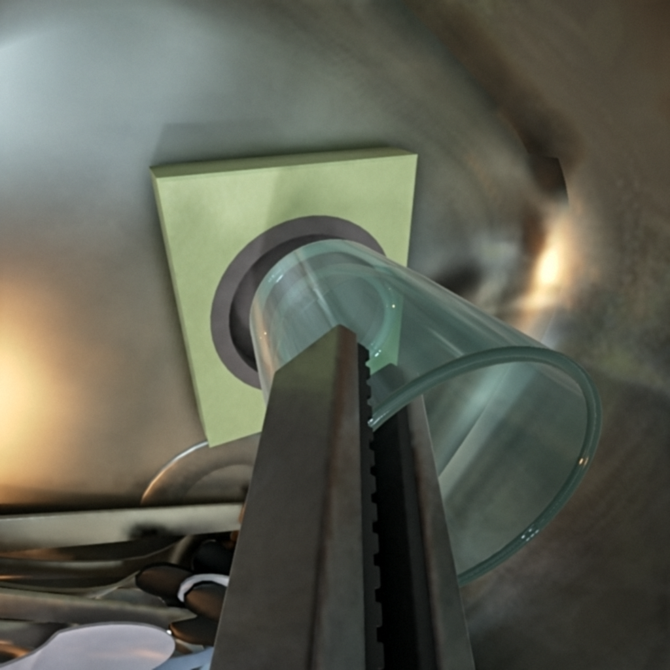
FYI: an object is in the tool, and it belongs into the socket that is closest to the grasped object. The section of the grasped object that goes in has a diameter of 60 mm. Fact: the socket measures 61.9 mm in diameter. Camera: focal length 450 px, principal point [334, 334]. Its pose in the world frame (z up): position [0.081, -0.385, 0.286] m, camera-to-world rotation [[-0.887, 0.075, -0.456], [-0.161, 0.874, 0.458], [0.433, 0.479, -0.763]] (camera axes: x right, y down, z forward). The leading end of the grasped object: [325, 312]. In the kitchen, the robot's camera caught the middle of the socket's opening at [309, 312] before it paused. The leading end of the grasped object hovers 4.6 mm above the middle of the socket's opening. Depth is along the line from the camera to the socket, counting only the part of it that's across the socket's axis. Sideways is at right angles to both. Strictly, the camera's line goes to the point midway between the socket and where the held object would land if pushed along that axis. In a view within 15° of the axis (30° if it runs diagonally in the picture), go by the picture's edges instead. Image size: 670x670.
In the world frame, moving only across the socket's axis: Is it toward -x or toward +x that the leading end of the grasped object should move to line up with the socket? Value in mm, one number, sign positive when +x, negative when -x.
4.6
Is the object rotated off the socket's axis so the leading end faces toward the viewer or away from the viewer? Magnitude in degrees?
Away, 4.9 degrees
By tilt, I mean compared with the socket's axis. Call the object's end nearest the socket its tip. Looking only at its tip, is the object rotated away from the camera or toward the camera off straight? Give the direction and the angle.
Away from the camera, 4.9°
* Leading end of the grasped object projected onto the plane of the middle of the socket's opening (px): [320, 307]
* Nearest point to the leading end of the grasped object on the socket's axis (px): [313, 317]
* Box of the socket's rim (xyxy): [228, 233, 378, 380]
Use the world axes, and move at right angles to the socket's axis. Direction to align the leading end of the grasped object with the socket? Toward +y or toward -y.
+y
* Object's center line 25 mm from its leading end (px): [349, 344]
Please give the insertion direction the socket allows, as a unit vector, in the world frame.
[0.00, 0.00, -1.00]
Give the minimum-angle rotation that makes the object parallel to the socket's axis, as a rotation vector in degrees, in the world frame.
[-1, -6, 0]
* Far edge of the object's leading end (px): [364, 356]
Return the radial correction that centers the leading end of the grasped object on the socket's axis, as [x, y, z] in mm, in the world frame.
[4.6, 1.9, 0.0]
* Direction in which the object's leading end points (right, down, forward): [-0.34, -0.47, 0.81]
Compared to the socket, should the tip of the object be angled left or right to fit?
Left.
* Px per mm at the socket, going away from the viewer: 2.1
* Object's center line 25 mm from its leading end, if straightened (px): [356, 345]
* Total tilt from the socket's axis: 6.1 degrees
